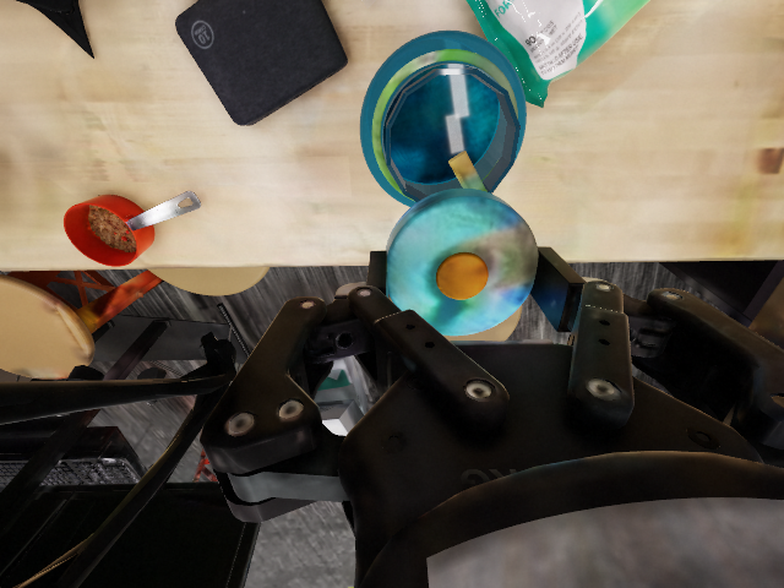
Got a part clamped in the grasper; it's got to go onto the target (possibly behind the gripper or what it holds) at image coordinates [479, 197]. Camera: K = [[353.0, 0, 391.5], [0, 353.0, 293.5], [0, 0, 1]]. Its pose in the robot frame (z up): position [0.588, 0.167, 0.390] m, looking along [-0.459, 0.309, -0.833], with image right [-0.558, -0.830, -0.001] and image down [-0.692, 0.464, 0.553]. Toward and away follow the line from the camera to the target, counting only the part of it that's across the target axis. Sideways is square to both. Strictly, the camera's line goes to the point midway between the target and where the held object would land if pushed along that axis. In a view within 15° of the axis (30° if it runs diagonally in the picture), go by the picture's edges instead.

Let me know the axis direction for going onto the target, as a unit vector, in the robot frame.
[0.00, 0.00, -1.00]
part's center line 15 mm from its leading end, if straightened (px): (460, 276)

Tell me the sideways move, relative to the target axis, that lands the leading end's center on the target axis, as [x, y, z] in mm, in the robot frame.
[14.7, -23.7, 0.0]

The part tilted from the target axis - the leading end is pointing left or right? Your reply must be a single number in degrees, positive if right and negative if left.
-3
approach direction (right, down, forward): [0.00, -0.55, 0.83]

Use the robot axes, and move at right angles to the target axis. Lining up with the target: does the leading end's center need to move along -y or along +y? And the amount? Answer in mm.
23.7 mm -y
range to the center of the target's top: 18.3 cm
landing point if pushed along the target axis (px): (450, 244)

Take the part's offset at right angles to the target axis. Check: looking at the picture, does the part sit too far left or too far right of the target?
Too far left
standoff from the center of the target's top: 17.2 mm
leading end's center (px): (455, 260)
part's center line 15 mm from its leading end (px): (461, 273)

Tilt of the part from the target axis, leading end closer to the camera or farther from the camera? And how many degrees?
5° farther
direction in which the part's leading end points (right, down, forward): [-0.01, -0.47, 0.88]
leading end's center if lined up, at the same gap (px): (487, 209)

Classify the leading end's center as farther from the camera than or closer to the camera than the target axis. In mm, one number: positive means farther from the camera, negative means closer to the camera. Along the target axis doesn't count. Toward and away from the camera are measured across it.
17.0
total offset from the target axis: 27.9 mm
